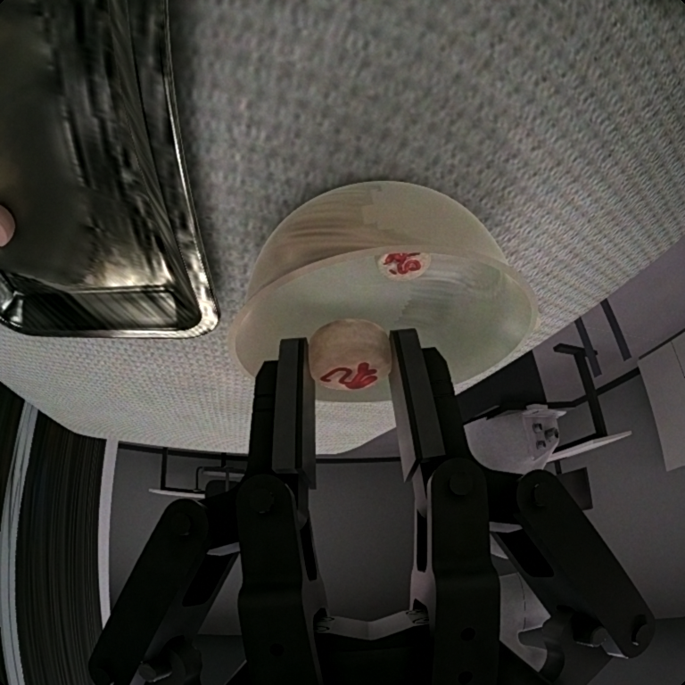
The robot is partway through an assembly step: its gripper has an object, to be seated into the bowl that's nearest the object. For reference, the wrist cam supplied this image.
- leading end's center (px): (348, 341)
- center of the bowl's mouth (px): (387, 356)
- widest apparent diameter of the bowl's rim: 295 px
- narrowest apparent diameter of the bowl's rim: 145 px
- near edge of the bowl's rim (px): (384, 254)
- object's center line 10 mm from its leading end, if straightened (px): (351, 372)
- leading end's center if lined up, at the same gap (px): (389, 374)
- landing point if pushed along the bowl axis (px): (347, 320)
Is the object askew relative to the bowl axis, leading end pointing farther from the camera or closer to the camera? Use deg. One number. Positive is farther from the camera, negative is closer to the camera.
7.3
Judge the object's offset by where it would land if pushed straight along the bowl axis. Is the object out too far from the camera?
No
